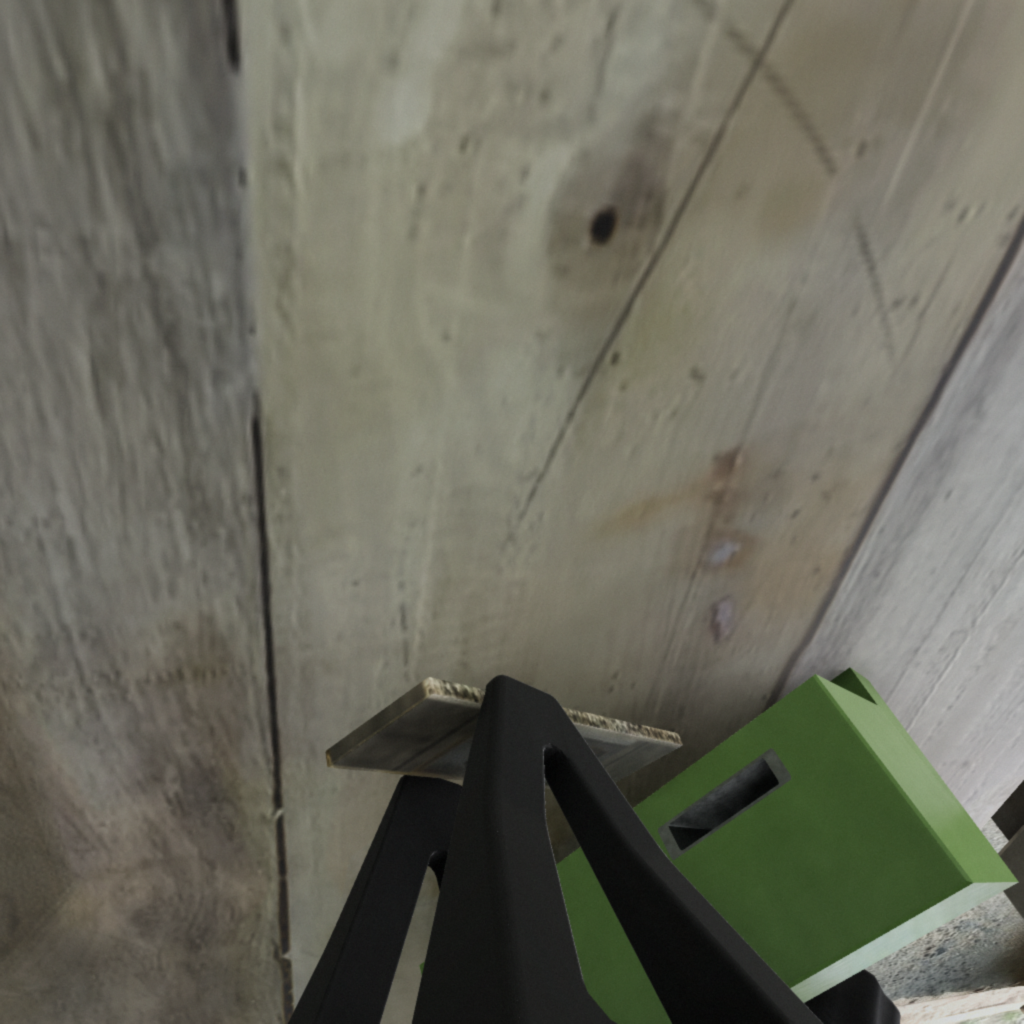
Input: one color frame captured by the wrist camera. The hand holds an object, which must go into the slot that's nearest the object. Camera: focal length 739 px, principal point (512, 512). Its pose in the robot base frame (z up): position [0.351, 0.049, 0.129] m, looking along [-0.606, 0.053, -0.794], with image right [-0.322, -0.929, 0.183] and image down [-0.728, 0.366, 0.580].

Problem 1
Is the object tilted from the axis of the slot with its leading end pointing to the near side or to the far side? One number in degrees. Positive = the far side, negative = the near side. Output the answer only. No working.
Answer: 0.9

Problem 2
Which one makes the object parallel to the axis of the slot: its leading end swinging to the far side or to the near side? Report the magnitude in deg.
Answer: Near side, 0.9°

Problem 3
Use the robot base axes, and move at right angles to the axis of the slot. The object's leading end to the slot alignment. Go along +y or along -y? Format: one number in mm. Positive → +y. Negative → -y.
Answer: -8.4

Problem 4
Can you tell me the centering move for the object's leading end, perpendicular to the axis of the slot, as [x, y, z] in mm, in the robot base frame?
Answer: [0.8, -8.4, 13.6]

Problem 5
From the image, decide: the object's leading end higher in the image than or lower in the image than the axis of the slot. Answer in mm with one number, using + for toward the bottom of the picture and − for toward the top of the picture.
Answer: -6.0

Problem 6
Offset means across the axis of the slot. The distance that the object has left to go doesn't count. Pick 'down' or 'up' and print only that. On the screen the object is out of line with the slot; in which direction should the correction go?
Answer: down

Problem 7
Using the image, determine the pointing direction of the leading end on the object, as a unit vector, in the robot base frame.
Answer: [-0.86, -0.44, -0.25]

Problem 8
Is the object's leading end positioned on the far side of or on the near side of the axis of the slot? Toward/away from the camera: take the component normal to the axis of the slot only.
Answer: Far side

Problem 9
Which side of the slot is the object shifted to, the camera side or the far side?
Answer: The far side, 14.8 mm.

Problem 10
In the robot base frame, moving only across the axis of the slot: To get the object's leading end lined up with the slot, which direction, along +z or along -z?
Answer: +z

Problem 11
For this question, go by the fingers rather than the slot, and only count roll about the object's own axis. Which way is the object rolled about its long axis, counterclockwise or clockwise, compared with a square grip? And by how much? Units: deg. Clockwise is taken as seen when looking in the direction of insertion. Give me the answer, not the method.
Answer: Clockwise, 3.9°

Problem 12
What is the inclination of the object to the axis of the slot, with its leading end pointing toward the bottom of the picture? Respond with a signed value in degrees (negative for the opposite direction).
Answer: -1.2

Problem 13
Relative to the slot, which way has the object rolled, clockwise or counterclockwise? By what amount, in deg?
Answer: Clockwise, 7.4°

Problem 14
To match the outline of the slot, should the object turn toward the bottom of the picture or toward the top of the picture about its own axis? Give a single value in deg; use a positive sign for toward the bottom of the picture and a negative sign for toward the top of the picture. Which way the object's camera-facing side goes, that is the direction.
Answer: -7.4

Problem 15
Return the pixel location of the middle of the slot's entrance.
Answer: (721, 805)

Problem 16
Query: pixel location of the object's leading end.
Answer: (636, 763)

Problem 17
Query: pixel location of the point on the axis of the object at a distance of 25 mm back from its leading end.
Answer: (576, 754)

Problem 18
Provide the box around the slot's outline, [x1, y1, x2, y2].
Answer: [667, 757, 779, 851]

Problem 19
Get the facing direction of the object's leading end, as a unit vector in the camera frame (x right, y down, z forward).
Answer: [0.64, 0.32, 0.70]

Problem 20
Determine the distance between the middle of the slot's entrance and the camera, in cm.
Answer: 19.8 cm

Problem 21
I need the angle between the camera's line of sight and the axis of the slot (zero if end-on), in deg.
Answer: 26.2°

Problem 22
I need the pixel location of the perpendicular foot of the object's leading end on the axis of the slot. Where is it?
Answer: (689, 800)

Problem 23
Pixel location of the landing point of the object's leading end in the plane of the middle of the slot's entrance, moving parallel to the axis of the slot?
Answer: (669, 770)

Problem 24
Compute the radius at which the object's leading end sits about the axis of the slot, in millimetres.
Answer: 16.0 mm
